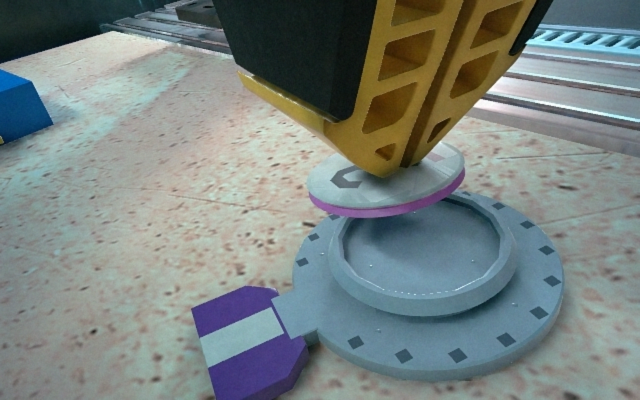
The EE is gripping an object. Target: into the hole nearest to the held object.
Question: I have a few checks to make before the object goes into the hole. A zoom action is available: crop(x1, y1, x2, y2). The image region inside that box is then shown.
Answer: crop(210, 60, 540, 390)
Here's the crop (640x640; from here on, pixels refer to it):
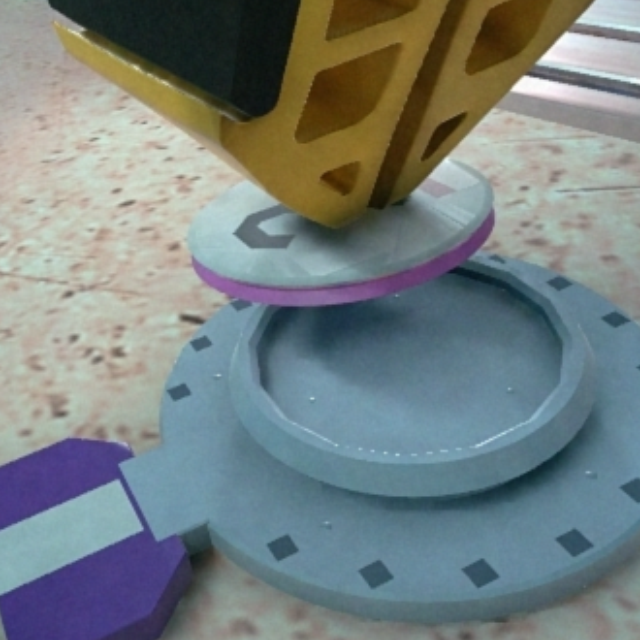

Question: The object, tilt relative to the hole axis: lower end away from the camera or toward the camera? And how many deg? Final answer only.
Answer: 6° toward

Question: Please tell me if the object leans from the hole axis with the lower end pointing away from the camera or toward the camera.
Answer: Toward

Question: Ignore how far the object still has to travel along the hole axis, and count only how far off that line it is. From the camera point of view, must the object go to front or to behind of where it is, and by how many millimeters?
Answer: To front, 4 mm

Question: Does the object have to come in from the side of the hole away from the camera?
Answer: Yes

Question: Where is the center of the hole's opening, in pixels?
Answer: (404, 340)

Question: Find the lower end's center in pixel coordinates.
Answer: (338, 230)

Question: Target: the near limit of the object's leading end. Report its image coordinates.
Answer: (337, 307)

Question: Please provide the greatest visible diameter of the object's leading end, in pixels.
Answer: 306

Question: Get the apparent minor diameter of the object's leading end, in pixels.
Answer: 131

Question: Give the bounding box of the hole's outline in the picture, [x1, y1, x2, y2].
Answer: [252, 255, 566, 450]

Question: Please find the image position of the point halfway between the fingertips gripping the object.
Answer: (337, 200)

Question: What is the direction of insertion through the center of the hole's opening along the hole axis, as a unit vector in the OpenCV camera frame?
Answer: [0.15, 0.82, 0.55]

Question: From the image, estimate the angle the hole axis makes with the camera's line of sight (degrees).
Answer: 51

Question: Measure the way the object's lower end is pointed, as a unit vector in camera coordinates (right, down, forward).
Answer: [0.20, 0.87, 0.45]

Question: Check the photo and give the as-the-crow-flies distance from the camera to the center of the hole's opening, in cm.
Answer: 12.6 cm

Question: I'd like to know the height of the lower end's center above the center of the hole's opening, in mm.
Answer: 16

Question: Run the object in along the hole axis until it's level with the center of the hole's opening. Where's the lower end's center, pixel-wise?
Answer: (347, 326)

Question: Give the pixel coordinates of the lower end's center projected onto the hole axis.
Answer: (399, 241)
